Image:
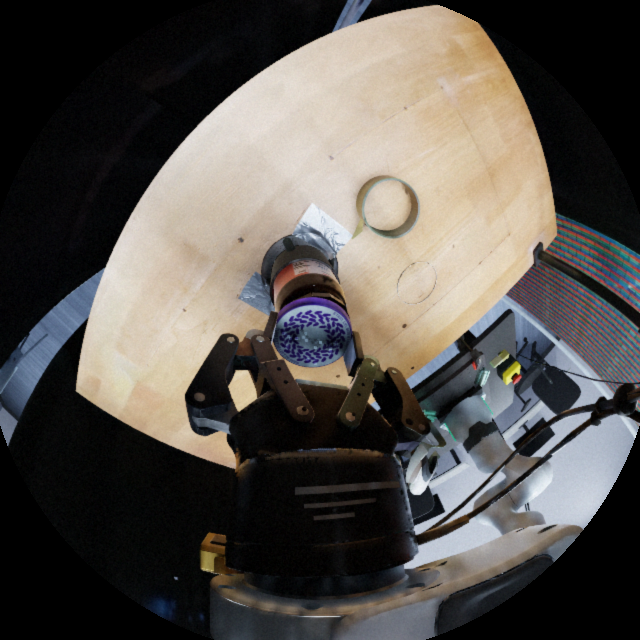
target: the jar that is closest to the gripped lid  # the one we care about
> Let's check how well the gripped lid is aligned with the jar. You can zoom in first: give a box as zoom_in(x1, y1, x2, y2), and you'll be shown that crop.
zoom_in(200, 280, 360, 440)
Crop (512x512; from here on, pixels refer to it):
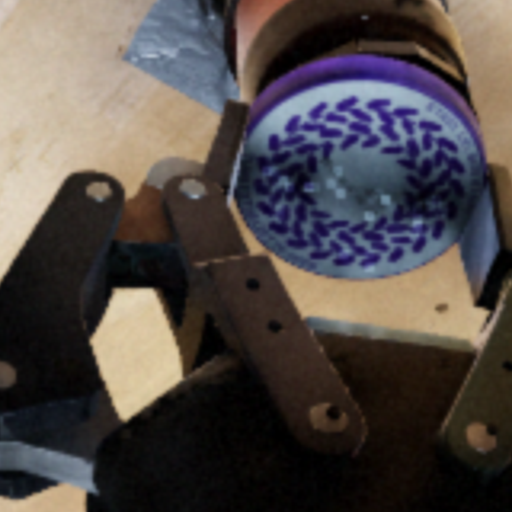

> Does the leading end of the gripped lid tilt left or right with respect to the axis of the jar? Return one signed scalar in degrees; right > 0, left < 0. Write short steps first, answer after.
Leading end at (358, 168)
10 mm back along its center line: (359, 191)
If it were straight, that would be at (365, 191)
The difference has a component of 5.4 px left
At about 3.98 px/mm, that's 5.4 / 3.98 = 1.4 mm
Its tail end leans asin(1.4 / 10) = 8° that way, so its leading end points right
Answer: 8

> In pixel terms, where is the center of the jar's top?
(374, 148)

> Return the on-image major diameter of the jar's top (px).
219

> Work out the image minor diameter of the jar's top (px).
176

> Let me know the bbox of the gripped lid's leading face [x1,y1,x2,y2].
[232, 54, 485, 261]

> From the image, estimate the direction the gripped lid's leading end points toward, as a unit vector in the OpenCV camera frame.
[-0.05, -0.54, 0.84]

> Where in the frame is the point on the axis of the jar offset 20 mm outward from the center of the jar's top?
(388, 193)

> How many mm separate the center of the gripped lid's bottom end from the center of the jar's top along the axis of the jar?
8.0 mm

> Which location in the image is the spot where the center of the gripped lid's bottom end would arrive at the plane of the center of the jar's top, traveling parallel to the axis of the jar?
(354, 150)
